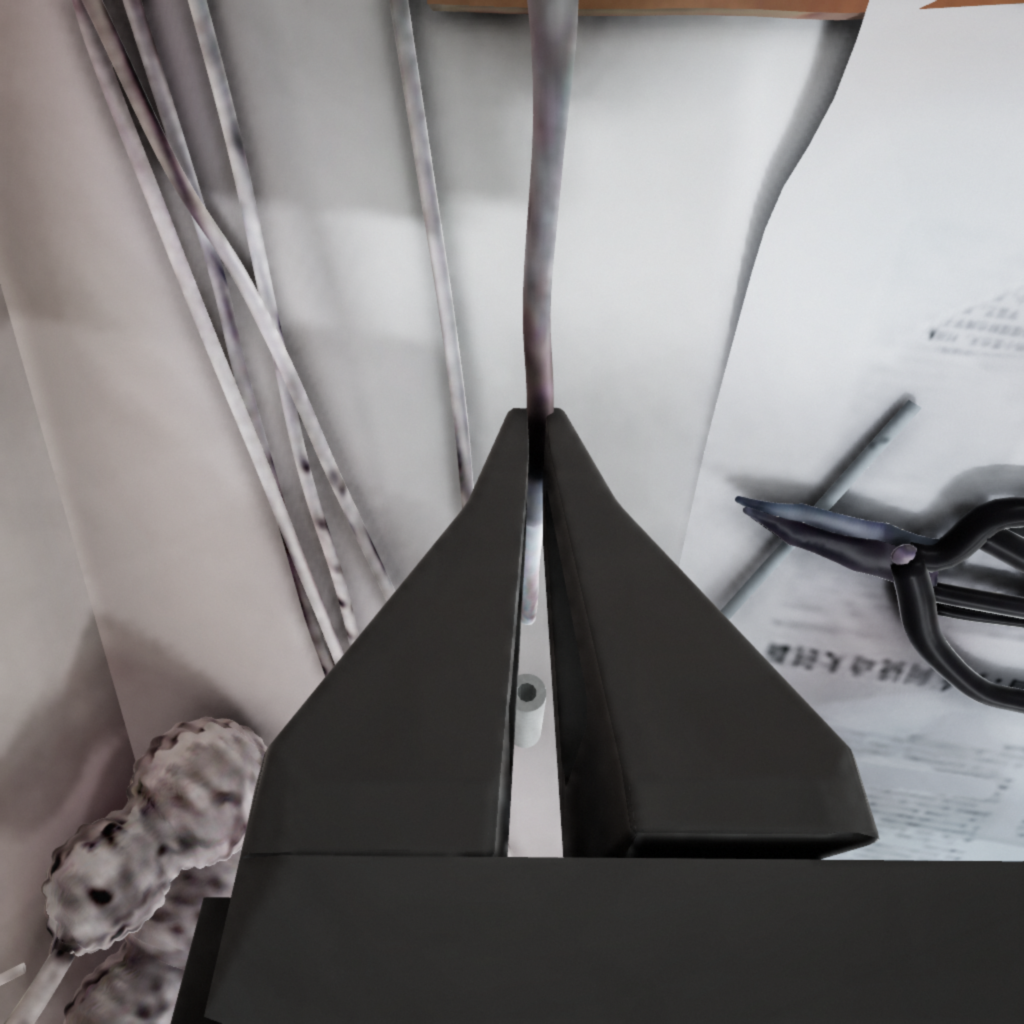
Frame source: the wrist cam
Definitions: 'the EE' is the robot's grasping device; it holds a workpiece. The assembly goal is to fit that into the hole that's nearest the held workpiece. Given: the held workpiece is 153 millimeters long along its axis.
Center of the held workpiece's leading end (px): [527, 617]
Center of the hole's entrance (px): [526, 692]
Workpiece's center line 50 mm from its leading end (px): [529, 516]
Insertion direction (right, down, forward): [0.00, 0.58, 0.81]
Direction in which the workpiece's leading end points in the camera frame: [0.01, 0.59, 0.81]
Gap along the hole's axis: 37.0 mm
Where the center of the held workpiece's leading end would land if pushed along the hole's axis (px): [525, 665]
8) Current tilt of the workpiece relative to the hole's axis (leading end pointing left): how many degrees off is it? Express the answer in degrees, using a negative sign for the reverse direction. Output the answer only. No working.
-1
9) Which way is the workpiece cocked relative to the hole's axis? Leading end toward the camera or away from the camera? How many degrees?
0 degrees
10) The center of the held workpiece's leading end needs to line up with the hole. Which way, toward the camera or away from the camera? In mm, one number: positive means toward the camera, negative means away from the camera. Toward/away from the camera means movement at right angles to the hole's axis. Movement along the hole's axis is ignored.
9.1
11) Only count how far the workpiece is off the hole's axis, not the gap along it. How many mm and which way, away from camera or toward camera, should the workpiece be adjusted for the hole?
9.1 mm toward the camera.
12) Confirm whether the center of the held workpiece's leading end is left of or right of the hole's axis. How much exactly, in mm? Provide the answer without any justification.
Left, 1.2 mm
